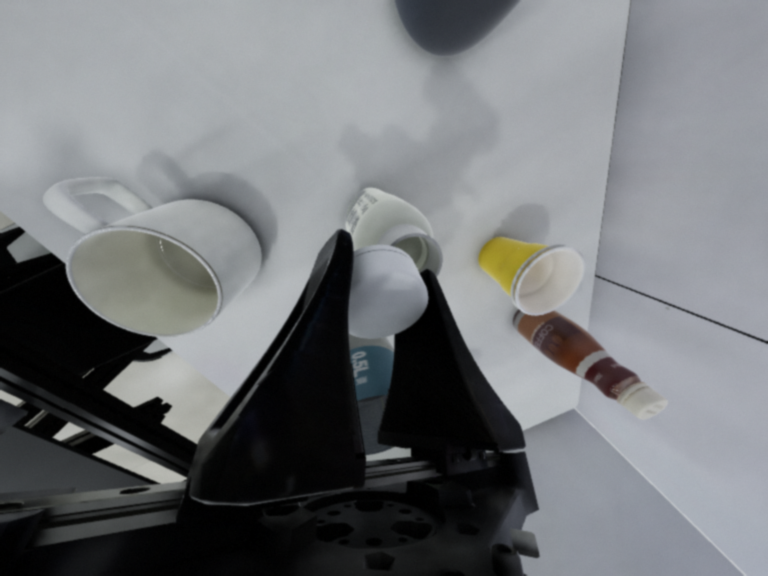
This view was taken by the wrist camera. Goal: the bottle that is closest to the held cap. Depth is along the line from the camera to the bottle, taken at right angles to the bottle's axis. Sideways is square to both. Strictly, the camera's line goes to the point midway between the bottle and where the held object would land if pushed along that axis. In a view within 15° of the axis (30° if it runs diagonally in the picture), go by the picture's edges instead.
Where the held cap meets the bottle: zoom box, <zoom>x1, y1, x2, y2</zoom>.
<zoom>250, 110, 520, 380</zoom>
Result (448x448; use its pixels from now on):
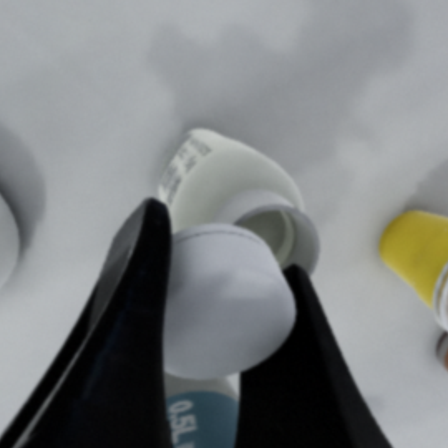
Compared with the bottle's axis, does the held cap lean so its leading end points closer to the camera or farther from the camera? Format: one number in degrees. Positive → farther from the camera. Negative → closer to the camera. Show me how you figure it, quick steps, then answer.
Leading end at [207, 285]
10 mm back along its center line: [215, 311]
If it were straight, that would be at [214, 303]
The difference has a component of 7.8 px farther from the camera
At about 3.45 px/mm, that's 7.8 / 3.45 = 2.3 mm
Its rear end leans asin(2.3 / 10) = 13° that way, so its leading end points closer to the camera
So: -13
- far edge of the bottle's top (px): [291, 295]
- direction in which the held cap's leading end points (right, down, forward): [-0.22, -0.66, 0.72]
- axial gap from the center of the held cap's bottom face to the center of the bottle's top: 14.5 mm
